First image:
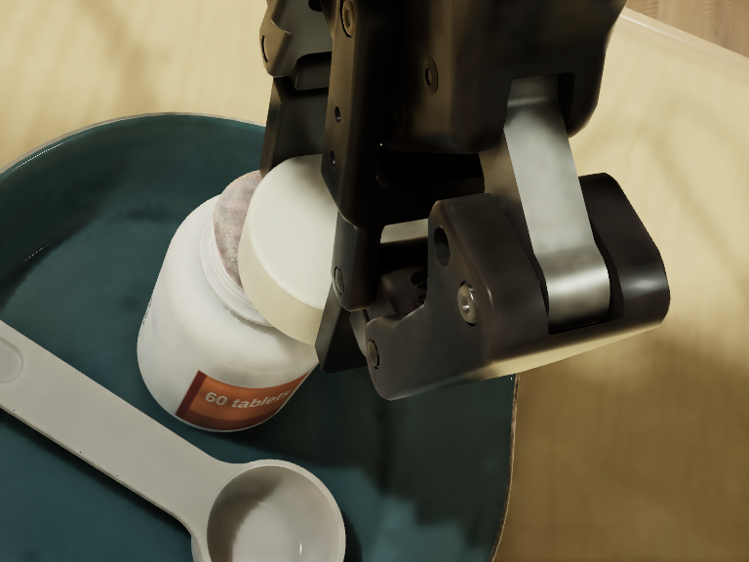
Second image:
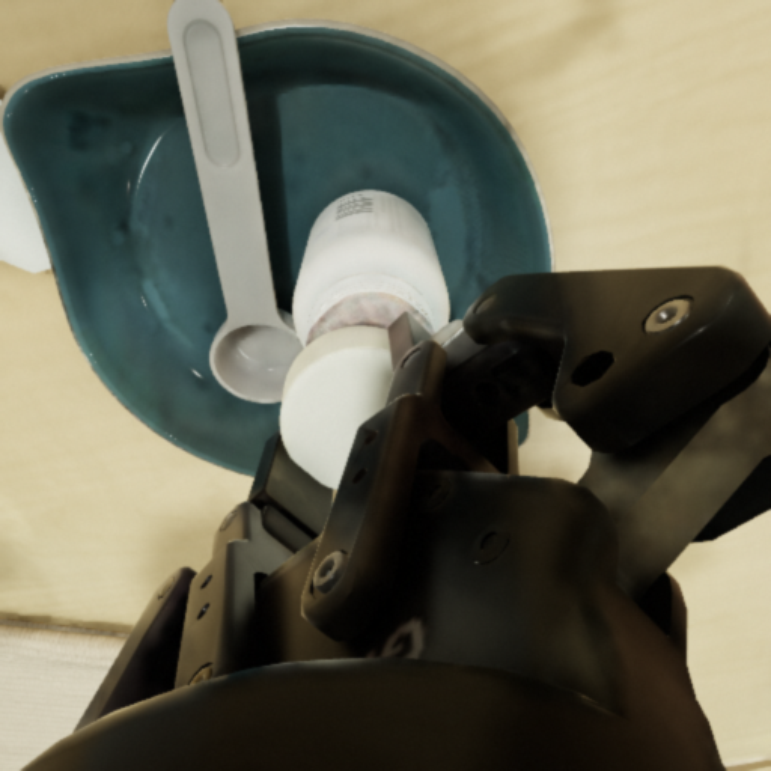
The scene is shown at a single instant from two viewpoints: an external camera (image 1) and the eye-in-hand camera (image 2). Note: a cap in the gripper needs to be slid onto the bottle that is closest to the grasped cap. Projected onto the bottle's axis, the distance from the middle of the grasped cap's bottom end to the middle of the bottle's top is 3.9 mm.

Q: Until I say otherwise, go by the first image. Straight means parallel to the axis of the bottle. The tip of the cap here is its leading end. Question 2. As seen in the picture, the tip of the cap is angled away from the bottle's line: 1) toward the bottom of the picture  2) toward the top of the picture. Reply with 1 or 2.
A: 1
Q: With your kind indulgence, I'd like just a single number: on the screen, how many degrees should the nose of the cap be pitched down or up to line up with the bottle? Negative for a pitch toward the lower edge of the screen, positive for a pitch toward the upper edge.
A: +6°
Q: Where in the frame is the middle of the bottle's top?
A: (289, 234)
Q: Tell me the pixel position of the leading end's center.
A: (330, 265)
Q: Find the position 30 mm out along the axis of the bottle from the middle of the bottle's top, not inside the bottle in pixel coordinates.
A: (323, 173)
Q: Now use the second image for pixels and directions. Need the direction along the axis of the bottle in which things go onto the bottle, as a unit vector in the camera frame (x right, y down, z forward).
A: [-0.03, -0.52, 0.85]
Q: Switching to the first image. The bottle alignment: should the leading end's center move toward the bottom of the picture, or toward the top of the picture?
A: up
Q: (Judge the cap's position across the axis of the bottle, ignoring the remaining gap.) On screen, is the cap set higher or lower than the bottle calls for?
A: lower
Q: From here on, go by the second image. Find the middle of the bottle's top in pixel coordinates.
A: (371, 354)
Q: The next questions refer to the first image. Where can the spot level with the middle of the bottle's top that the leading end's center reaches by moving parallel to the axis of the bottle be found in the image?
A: (326, 272)
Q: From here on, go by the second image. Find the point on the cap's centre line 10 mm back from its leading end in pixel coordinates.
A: (361, 413)
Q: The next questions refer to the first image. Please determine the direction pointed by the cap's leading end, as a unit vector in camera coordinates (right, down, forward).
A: [-0.23, 0.50, 0.84]
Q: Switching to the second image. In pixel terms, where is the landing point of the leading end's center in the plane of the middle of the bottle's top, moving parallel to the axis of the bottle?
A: (360, 390)
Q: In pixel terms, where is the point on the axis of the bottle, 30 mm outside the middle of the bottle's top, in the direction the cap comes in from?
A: (372, 412)
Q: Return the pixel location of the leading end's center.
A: (360, 397)
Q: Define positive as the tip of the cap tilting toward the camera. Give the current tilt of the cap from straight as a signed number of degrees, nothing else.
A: -7
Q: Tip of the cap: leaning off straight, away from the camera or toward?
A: Away
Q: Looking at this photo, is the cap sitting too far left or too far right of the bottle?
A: It's sitting too far left.
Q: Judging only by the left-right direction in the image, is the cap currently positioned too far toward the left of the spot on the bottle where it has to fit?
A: Yes
